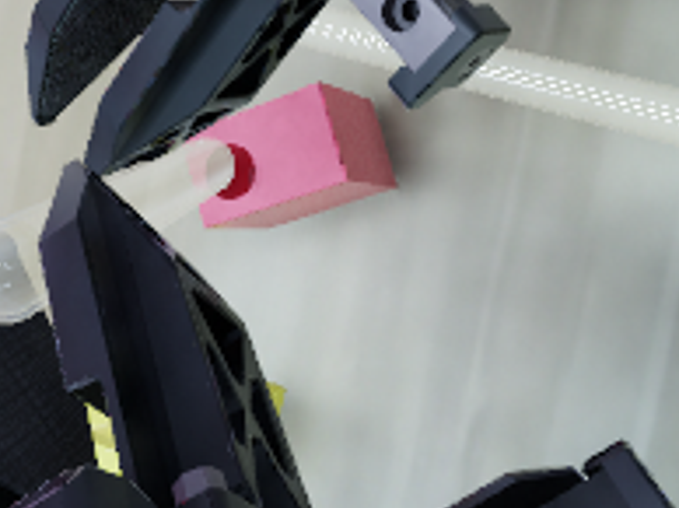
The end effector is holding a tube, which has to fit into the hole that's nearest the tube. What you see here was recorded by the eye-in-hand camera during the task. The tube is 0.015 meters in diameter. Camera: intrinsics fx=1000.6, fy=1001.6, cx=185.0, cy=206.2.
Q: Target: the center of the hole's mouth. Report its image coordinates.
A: (229, 171)
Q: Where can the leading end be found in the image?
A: (207, 165)
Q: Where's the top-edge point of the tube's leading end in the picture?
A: (210, 138)
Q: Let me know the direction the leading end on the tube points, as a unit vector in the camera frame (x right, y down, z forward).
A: [0.21, -0.14, 0.97]
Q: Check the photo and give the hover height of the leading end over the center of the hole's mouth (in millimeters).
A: 18.2
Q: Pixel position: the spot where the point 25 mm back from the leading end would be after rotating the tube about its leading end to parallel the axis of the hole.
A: (160, 160)
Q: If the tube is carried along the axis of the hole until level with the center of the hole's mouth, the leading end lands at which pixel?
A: (237, 169)
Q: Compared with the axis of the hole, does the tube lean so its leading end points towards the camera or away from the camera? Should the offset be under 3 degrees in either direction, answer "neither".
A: Away
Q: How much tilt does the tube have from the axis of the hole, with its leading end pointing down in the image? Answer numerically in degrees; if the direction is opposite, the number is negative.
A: -7.0
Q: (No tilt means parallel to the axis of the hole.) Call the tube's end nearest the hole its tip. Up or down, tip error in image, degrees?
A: Up 7.0°
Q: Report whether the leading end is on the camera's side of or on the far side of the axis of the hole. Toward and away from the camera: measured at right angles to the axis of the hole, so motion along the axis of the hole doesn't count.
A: Camera's side
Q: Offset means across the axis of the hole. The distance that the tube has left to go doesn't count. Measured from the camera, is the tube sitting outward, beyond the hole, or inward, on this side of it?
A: Inward
